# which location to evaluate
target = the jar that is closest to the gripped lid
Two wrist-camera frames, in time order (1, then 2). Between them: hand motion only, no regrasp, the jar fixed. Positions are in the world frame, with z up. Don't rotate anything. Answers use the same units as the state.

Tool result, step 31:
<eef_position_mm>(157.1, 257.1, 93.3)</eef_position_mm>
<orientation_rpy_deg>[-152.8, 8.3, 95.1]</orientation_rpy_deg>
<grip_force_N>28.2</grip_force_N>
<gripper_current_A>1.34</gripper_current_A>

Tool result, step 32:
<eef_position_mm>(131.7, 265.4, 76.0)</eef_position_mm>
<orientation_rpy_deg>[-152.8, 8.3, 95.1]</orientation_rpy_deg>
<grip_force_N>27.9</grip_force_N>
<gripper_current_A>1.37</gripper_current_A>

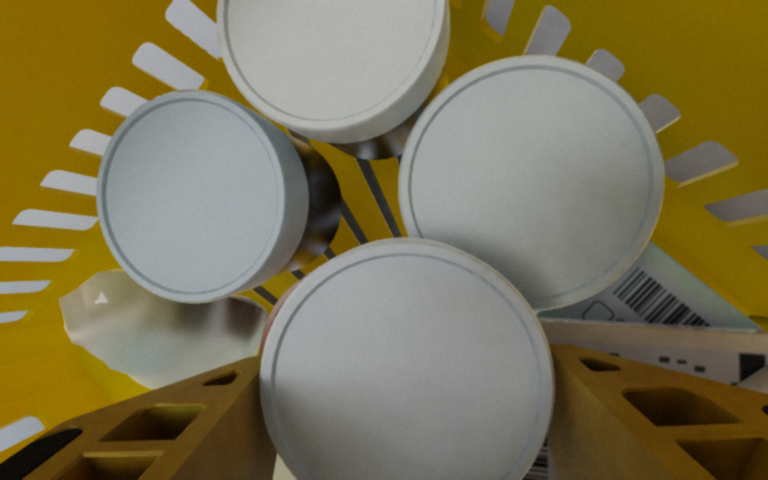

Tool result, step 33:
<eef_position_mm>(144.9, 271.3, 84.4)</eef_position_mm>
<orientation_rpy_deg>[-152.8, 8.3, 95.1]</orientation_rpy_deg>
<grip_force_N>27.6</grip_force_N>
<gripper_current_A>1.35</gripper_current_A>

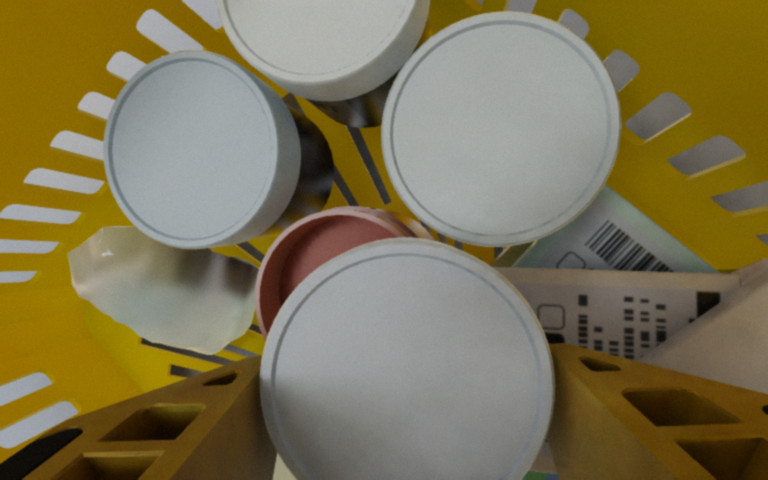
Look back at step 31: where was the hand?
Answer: (157.1, 257.1, 93.3)
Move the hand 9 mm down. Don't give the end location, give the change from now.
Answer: (0.0, 0.0, -9.0)
